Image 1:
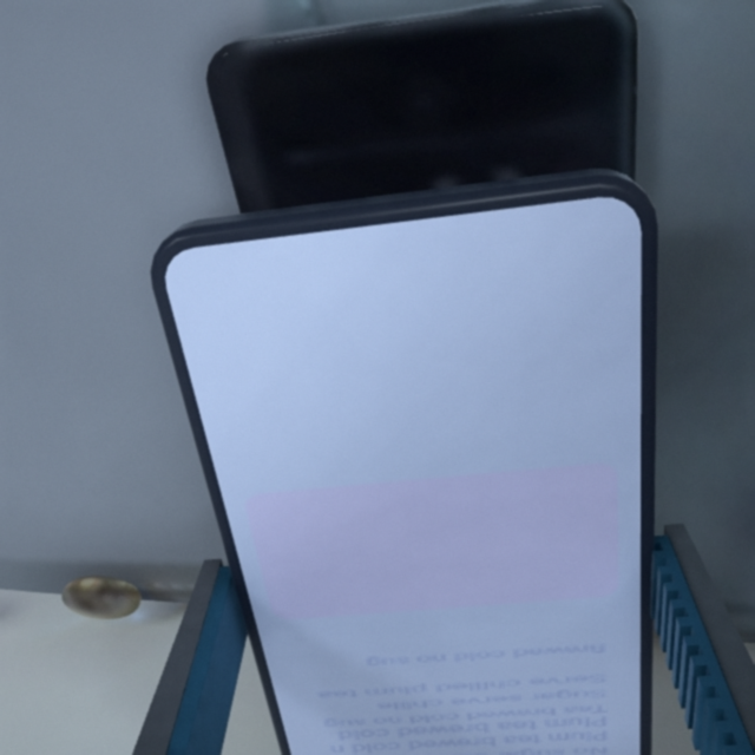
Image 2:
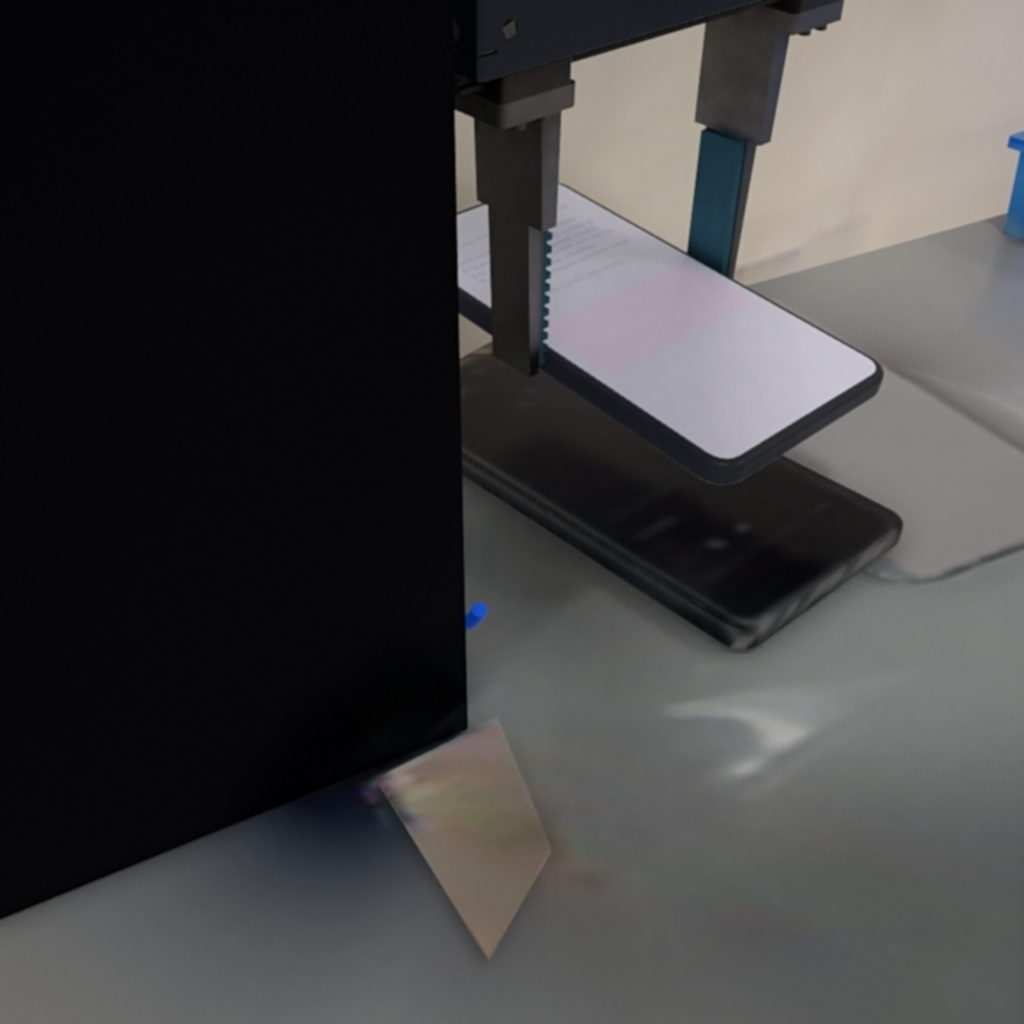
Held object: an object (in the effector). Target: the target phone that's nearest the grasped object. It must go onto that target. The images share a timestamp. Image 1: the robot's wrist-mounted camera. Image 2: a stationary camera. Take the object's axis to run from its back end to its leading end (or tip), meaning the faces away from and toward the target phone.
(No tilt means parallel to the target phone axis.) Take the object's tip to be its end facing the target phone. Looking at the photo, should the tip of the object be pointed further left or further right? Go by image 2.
It should be pointed further right.
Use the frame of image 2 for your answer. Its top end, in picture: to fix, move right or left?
left
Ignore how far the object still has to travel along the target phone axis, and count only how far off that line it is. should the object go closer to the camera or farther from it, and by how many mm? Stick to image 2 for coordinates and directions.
closer to the camera, 10.4 mm
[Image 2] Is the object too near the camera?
No
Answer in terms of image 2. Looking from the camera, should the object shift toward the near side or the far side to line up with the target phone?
Near side
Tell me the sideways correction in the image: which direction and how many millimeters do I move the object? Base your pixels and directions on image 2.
Right, 1.3 mm
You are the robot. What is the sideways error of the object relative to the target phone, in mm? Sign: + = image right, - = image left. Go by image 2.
-1.3 mm
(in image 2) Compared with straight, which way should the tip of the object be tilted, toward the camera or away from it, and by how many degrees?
Toward the camera, 4°
